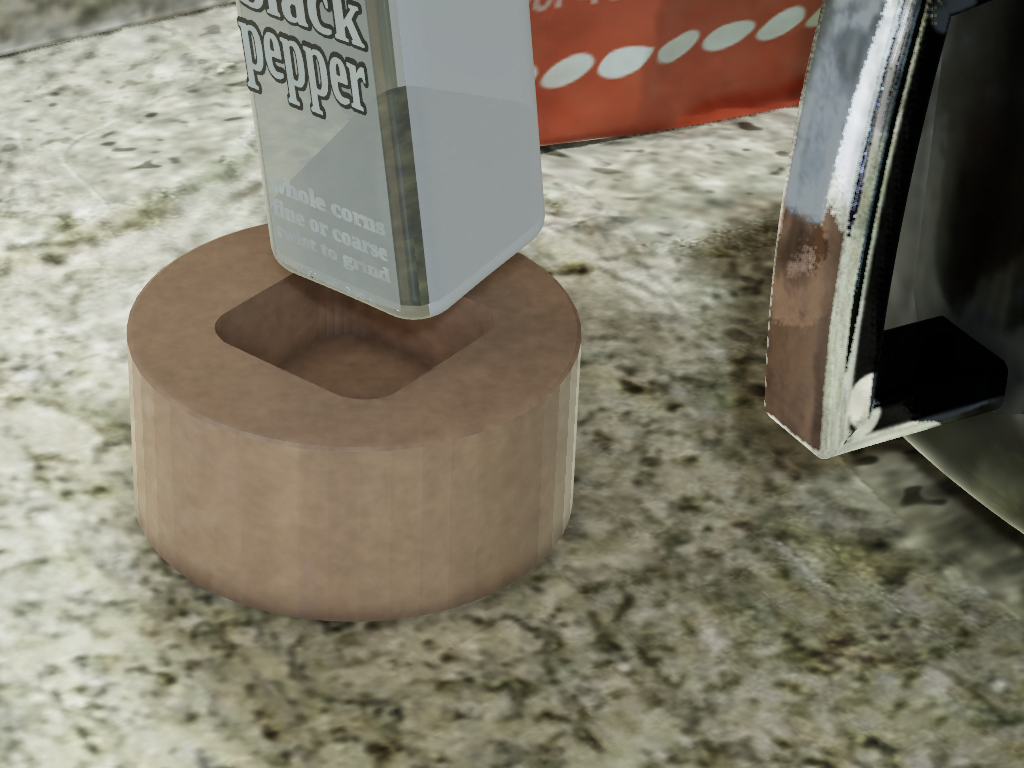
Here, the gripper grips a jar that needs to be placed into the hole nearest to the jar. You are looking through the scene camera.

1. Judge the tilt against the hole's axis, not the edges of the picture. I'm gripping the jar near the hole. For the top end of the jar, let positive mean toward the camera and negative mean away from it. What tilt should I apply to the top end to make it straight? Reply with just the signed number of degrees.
-6
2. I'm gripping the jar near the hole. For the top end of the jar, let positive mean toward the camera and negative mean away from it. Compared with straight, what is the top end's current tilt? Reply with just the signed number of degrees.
6
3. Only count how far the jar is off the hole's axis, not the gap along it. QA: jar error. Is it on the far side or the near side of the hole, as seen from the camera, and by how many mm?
Far side, 6.0 mm
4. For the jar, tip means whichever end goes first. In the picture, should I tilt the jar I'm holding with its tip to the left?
Yes
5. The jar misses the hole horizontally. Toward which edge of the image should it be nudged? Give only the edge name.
left
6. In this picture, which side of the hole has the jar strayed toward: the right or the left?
It has strayed toward the right.
